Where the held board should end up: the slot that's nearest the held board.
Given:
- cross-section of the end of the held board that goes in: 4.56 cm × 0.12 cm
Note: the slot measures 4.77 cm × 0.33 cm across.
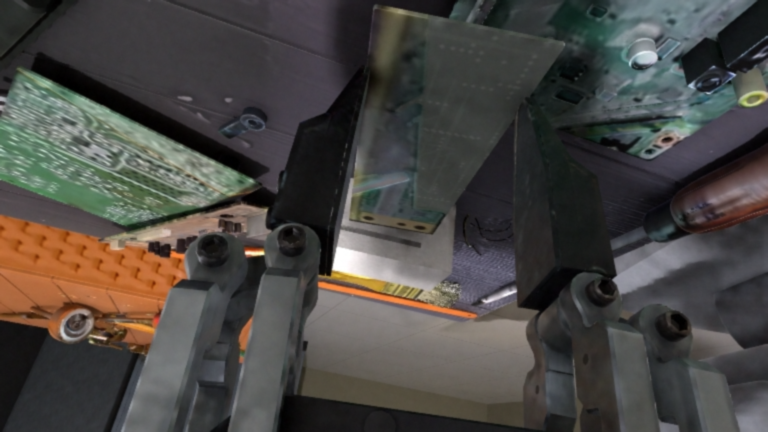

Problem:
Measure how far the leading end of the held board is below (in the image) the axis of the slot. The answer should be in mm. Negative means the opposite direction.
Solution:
0.4
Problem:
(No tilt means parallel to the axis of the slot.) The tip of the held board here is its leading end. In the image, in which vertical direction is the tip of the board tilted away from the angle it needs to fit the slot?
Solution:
Up
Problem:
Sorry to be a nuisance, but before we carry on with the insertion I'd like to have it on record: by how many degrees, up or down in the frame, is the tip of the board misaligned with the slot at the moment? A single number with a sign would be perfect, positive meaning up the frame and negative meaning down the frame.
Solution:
+6°
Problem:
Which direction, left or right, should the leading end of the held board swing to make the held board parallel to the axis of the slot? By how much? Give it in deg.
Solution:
left, 9°
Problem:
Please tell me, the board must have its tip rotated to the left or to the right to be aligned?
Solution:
To the left.
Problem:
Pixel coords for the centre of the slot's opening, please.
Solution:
(380, 236)
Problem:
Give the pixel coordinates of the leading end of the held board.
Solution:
(391, 226)
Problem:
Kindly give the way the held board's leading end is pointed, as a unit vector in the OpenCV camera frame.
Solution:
[-0.11, 0.33, 0.94]
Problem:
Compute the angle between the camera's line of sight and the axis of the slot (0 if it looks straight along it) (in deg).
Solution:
27°
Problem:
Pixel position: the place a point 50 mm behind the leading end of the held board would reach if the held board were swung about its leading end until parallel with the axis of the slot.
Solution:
(421, 181)
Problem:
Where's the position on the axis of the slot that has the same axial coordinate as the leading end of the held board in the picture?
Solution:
(387, 225)
